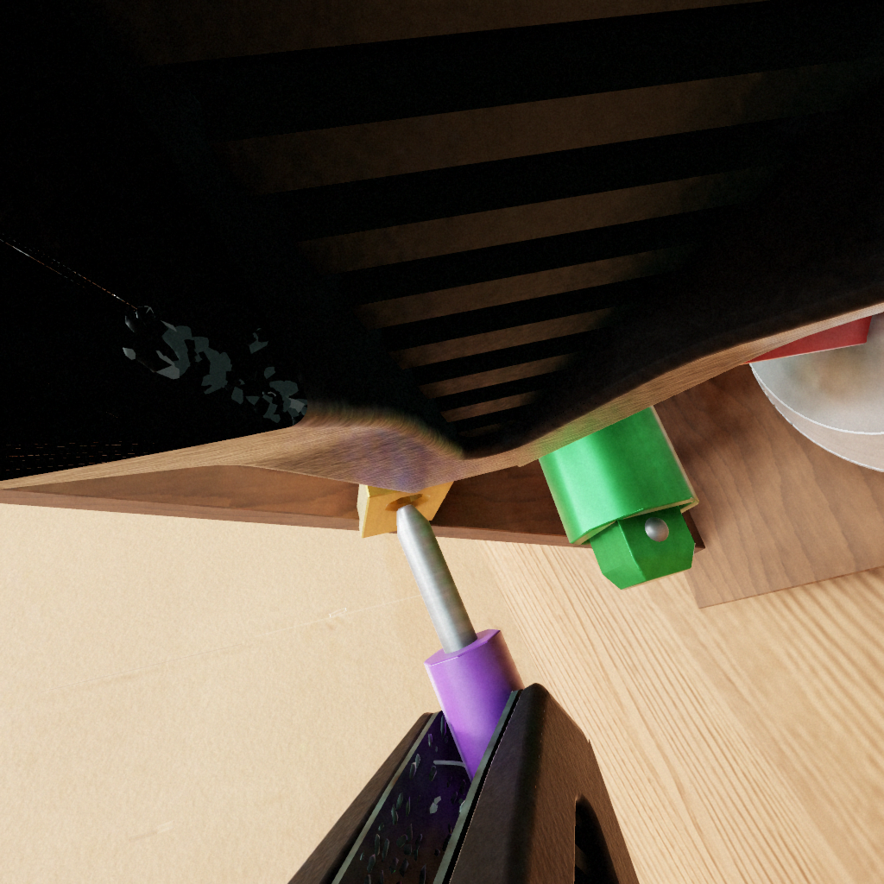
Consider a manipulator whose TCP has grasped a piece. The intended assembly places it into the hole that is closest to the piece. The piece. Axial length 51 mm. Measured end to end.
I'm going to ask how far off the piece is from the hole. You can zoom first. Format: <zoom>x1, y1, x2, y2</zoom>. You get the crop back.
<zoom>280, 420, 550, 690</zoom>
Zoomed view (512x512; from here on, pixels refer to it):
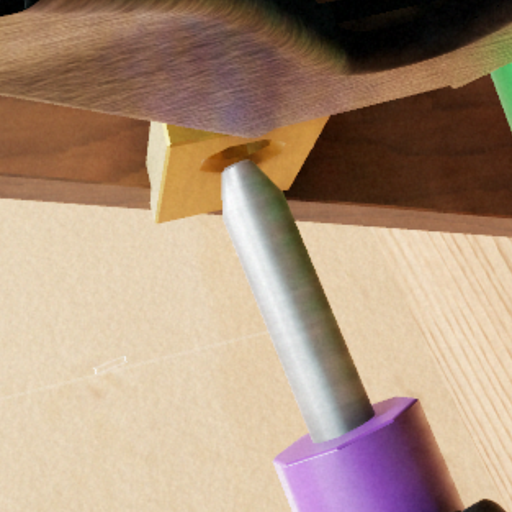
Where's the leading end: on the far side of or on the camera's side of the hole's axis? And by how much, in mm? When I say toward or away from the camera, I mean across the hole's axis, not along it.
7.0 mm to the camera's side
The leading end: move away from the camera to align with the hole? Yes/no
yes
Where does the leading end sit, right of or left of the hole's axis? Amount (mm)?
0.8 mm left
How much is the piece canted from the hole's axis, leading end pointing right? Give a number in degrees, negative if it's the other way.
-8
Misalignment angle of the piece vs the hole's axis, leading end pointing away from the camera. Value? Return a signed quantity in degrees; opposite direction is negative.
-10
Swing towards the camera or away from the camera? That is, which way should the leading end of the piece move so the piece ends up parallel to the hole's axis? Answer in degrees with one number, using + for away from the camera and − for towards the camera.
10
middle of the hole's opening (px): (242, 156)
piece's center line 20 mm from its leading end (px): (321, 372)
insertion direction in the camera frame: [-0.27, -0.89, 0.37]
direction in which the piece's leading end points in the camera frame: [-0.39, -0.90, 0.18]
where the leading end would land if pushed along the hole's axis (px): (229, 137)
